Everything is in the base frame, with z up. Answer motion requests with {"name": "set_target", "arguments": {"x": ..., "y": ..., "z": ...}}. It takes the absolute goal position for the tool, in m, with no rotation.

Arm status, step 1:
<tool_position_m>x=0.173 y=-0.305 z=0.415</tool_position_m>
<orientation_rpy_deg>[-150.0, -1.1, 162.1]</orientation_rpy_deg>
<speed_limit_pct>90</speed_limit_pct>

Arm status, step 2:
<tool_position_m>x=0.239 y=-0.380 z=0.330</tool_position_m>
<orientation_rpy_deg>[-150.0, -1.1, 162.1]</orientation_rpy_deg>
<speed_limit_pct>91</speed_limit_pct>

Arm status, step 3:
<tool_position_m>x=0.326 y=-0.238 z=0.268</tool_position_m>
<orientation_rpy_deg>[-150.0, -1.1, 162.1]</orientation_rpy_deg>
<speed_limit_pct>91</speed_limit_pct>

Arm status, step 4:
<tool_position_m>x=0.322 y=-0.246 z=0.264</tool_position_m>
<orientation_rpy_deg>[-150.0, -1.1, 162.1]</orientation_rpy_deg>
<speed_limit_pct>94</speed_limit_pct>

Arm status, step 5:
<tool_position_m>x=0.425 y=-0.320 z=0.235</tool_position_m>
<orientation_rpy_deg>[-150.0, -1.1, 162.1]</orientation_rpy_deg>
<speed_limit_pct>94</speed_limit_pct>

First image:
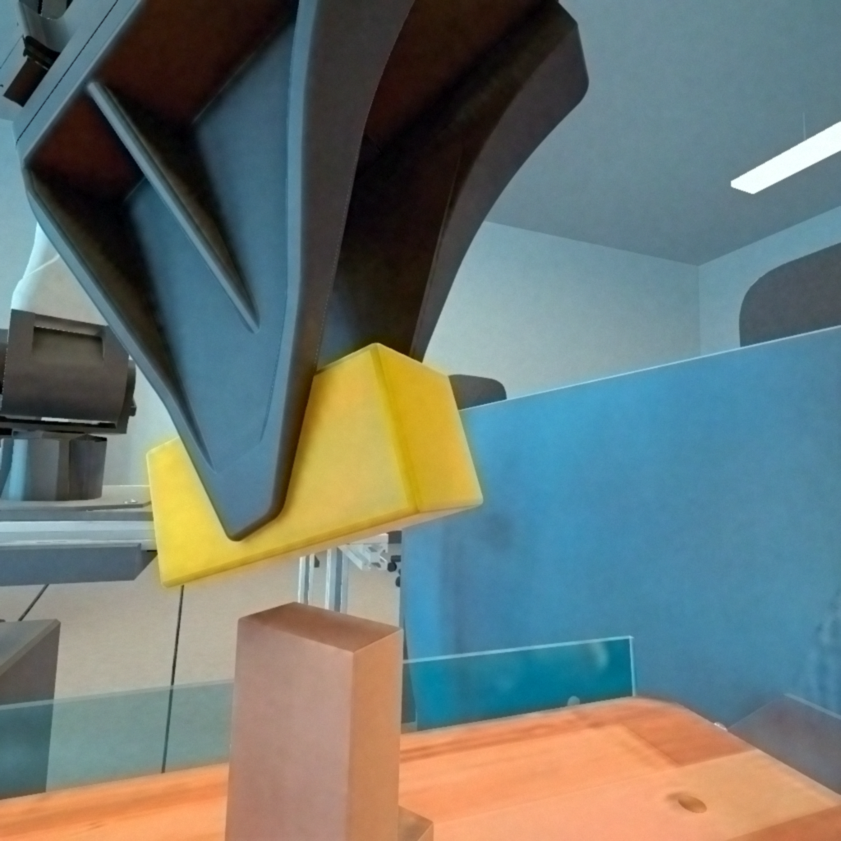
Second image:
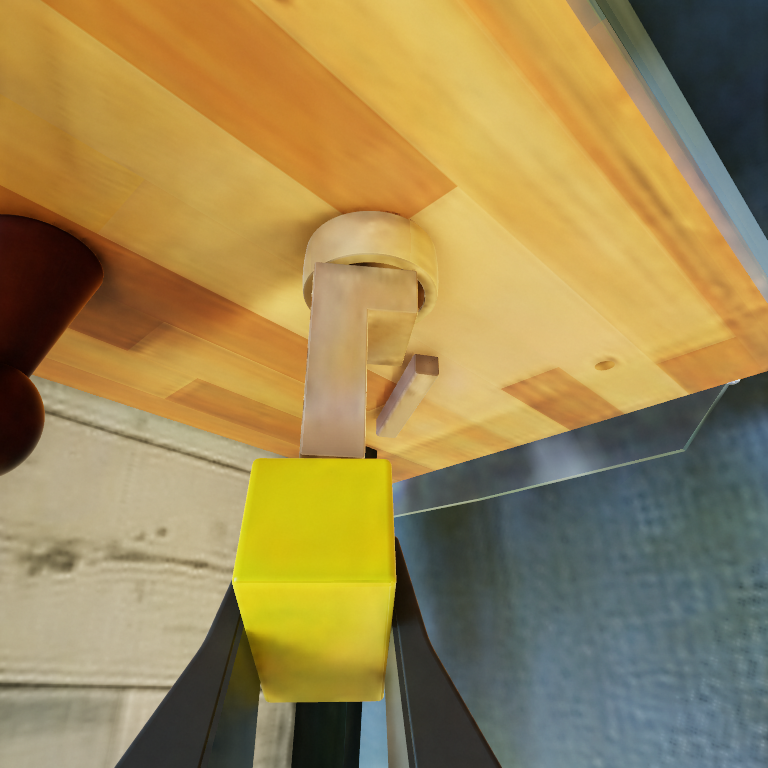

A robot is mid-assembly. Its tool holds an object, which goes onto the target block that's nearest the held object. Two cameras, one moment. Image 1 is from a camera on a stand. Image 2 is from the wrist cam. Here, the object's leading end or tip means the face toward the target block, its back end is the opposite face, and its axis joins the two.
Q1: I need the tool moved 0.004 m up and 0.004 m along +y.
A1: {"name": "set_target", "arguments": {"x": 0.425, "y": -0.316, "z": 0.239}}
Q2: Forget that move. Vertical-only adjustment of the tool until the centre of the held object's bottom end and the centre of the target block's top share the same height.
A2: {"name": "set_target", "arguments": {"x": 0.425, "y": -0.320, "z": 0.221}}
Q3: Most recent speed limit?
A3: 94%
